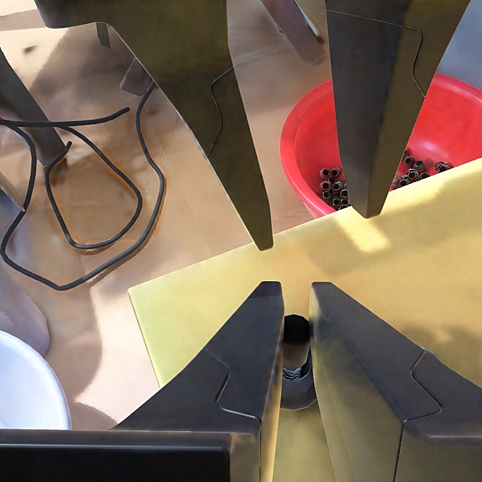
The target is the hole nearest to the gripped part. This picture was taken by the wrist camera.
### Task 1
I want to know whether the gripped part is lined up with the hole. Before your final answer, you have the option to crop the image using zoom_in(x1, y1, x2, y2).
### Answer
zoom_in(260, 310, 360, 410)
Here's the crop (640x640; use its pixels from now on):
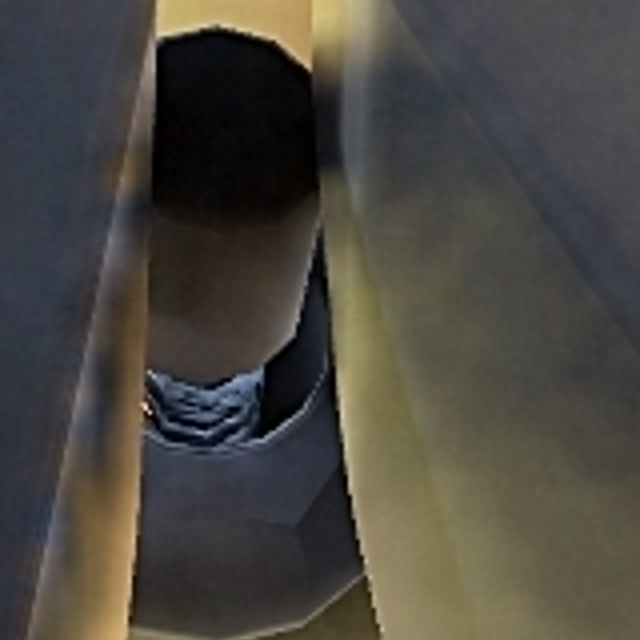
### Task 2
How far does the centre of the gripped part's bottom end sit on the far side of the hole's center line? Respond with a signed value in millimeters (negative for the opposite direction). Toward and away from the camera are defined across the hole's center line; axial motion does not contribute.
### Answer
-0.4
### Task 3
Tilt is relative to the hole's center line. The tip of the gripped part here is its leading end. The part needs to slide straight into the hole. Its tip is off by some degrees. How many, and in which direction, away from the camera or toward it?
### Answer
2 degrees, toward the camera.
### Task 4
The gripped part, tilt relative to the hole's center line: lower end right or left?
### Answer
Left
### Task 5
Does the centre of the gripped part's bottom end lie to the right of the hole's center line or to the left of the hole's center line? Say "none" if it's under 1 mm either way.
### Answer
none
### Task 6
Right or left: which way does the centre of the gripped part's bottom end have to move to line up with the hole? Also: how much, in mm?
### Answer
Right, 0.4 mm
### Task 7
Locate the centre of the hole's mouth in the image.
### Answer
(206, 326)
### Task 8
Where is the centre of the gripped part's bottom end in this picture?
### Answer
(197, 288)
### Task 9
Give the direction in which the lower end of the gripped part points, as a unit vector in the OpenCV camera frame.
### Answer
[0.01, 0.61, 0.79]
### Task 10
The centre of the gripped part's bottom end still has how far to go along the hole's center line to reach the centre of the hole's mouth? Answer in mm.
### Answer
4.2 mm
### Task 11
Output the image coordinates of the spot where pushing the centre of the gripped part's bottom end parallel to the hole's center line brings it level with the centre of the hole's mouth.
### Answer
(194, 334)
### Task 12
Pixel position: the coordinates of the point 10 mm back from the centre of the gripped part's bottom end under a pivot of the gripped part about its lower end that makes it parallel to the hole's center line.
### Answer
(204, 169)
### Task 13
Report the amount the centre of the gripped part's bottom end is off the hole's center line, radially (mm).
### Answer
0.6 mm
